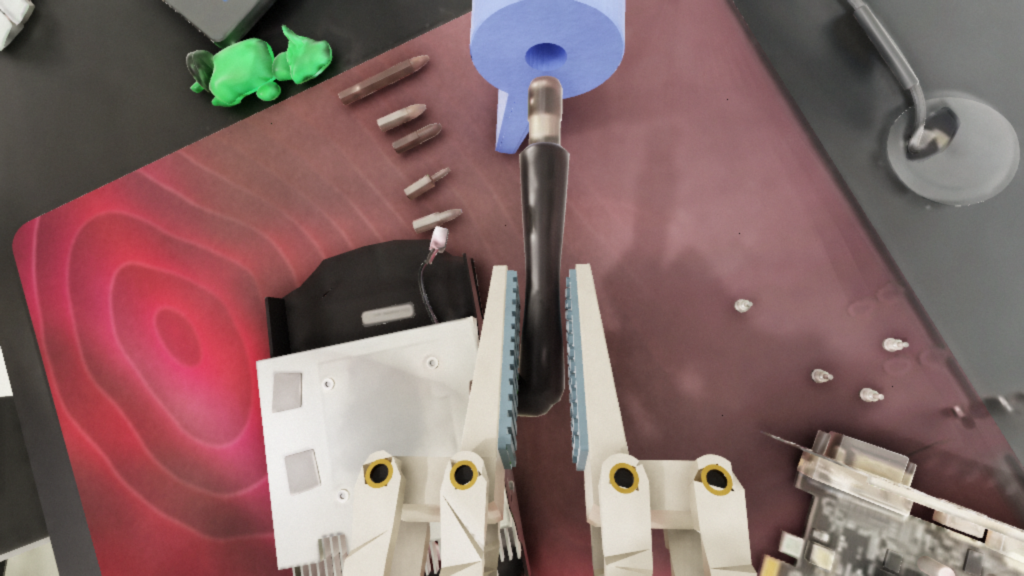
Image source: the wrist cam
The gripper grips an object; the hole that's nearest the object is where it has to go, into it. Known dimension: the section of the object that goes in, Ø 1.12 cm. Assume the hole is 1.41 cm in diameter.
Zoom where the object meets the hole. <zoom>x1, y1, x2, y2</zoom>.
<zoom>400, 0, 660, 260</zoom>
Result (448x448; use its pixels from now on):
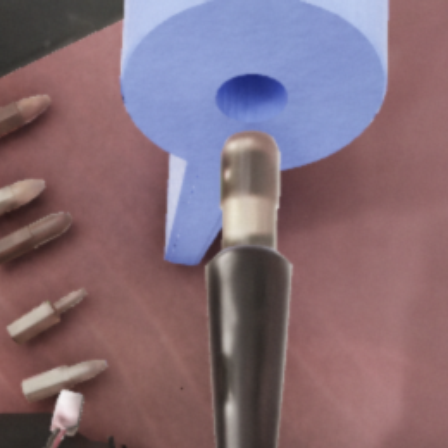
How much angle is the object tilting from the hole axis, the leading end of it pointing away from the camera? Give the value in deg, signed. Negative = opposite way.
-8
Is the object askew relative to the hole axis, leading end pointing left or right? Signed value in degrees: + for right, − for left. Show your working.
Leading end at (250, 142)
50 mm back along its center line: (244, 407)
If it were straight, that would be at (241, 400)
The difference has a component of 3.5 px right
At about 5.45 px/mm, that's 3.5 / 5.45 = 0.6 mm
Its tail end leans asin(0.6 / 50) = 1° that way, so its leading end points left
Final answer: -1
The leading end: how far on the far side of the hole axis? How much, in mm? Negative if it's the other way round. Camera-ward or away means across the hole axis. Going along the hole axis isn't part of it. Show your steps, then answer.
Leading end at (250, 142), hole at (251, 99)
Gap along the axis ≈ 11.7 mm
Pushed straight in, it lands at (252, 85)
Its miss has a component of 13.8 px closer to the camera
Scale that way ≈ 3.51 px/mm
Offset = 13.8 / 3.51 = 3.9 mm
Final answer: -3.9
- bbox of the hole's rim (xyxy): [215, 74, 288, 122]
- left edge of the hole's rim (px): (215, 99)
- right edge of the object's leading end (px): (278, 142)
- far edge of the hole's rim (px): (250, 122)
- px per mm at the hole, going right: 5.1
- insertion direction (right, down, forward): [0.04, -0.99, 0.14]
